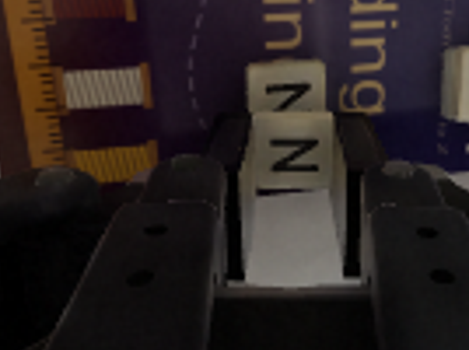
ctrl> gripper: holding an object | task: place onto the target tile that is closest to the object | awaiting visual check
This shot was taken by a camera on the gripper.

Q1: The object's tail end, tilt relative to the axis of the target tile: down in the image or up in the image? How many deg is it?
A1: Hard to tell from this view: somewhere between 1° up and 33° down. I'd look again from closer, or from another side.

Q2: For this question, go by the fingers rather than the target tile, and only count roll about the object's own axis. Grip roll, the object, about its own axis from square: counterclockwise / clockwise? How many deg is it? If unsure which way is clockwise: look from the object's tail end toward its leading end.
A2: 1° counterclockwise

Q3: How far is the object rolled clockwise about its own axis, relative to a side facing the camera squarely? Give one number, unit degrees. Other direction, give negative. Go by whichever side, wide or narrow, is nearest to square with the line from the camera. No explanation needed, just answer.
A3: 1

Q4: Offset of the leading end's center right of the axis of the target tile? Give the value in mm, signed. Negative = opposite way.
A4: 0

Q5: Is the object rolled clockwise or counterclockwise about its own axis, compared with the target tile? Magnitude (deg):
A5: 1° clockwise

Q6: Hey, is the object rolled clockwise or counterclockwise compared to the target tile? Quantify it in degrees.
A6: 1° clockwise

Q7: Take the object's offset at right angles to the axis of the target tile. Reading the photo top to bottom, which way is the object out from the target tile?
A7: Toward the bottom

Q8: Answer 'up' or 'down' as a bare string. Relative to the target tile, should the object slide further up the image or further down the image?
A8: up

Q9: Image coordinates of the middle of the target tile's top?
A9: [288, 102]

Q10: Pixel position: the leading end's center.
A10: [294, 146]

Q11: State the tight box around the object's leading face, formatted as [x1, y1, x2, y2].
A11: [252, 110, 335, 180]

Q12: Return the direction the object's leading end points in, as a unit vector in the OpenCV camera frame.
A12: [-0.05, -0.45, 0.89]

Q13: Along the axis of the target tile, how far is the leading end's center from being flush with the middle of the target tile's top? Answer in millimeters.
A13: Can't tell exactly at this size: about 0 to 11 mm. A closer look would settle it.

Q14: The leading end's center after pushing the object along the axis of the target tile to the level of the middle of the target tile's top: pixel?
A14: [289, 140]

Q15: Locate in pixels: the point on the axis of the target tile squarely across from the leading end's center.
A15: [293, 107]

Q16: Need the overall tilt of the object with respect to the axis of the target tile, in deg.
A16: 16
